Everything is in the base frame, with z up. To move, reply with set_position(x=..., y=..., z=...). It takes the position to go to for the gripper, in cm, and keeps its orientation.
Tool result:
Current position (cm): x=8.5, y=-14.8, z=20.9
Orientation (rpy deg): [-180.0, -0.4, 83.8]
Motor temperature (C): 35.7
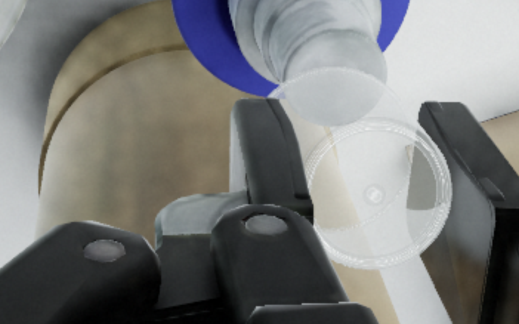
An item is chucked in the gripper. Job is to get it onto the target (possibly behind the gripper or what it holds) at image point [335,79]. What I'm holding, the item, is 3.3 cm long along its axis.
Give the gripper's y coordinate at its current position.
-14.8
